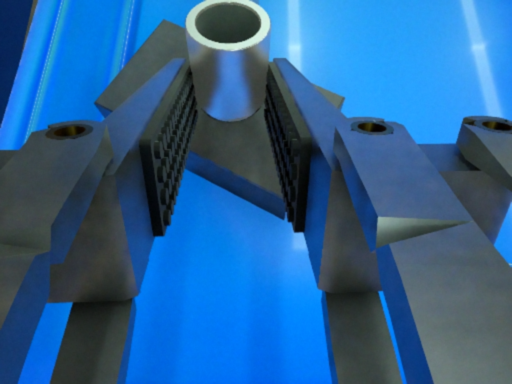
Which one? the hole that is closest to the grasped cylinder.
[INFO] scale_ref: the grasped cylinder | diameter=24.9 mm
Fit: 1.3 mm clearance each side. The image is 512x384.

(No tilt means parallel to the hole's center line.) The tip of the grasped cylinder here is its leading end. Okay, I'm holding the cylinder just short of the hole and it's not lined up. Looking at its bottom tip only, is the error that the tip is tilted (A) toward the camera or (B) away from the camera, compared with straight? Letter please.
A
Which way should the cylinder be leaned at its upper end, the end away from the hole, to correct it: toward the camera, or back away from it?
Toward the camera
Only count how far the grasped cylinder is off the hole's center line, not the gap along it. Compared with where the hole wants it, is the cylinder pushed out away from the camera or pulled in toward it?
Pulled in
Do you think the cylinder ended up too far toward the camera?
Yes
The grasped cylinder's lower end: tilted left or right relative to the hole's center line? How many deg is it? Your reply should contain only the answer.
left, 4.4°
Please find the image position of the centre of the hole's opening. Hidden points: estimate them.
[230, 92]
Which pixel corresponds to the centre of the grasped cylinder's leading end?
[230, 99]
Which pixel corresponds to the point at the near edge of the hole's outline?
[235, 122]
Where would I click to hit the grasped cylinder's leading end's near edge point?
[234, 122]
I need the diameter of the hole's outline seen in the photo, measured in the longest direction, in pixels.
69 px
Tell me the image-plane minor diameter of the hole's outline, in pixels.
57 px
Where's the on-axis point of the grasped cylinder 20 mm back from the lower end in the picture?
[229, 53]
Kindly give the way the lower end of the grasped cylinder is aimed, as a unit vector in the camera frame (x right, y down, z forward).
[-0.03, 0.51, 0.86]
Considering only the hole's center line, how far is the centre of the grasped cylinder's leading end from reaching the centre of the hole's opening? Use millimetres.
11.8 mm
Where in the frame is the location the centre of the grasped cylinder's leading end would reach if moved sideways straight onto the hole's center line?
[228, 73]
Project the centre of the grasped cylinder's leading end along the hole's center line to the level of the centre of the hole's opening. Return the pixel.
[233, 117]
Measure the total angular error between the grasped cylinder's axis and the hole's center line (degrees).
10.0°
